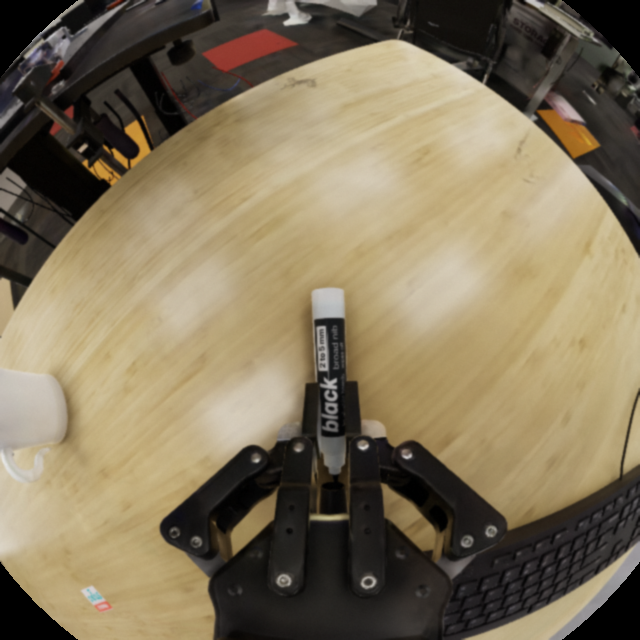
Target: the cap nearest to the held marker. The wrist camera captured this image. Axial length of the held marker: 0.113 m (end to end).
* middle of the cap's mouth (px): [332, 485]

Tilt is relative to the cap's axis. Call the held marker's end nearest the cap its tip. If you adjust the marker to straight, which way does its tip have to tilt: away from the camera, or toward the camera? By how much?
Toward the camera, 5 degrees

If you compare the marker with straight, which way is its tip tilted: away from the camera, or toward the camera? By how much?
Away from the camera, 5 degrees
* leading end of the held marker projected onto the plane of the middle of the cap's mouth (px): [335, 484]
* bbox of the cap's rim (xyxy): [321, 481, 344, 490]

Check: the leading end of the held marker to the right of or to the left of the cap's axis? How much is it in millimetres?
1.5 mm right

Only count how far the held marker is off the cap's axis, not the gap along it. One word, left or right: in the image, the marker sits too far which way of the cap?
right
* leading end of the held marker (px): [335, 482]
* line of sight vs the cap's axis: 67°

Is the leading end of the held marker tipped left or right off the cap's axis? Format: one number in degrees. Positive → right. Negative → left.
1
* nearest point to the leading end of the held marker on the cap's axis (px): [332, 483]
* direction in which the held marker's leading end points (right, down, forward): [0.04, 0.99, -0.11]
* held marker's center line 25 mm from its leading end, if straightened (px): [334, 443]
